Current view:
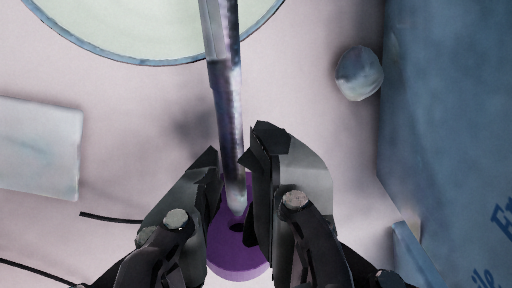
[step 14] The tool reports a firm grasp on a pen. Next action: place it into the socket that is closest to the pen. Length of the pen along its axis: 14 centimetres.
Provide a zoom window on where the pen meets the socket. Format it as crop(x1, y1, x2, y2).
crop(190, 150, 290, 250)
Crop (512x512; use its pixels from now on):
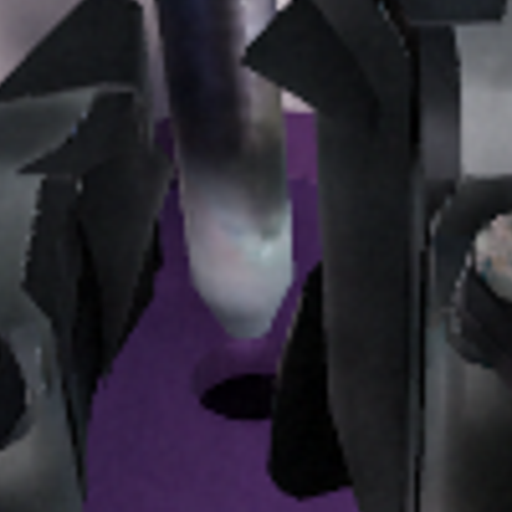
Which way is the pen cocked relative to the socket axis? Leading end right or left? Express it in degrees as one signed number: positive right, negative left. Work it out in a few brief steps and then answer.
Leading end at (248,328)
30 mm back along its center line: (230,153)
If it were straight, that would be at (246,215)
The difference has a component of 15.7 px left
At about 10.38 px/mm, that's 15.7 / 10.38 = 1.5 mm
Its rear end leans asin(1.5 / 30) = 3° that way, so its leading end points right
Answer: +3
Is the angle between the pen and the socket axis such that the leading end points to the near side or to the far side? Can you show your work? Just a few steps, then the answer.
If it were straight, the pen would be seen about 21° from end-on
It's seen about 34° from end-on
Its rear end leans 34 - 21 = 13° to the far side, so its leading end points to the near side
Answer: near side
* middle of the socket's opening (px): (253,378)
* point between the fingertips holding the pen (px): (223,54)
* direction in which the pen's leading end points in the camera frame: [0.02, 0.73, 0.68]
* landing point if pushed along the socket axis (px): (248,373)
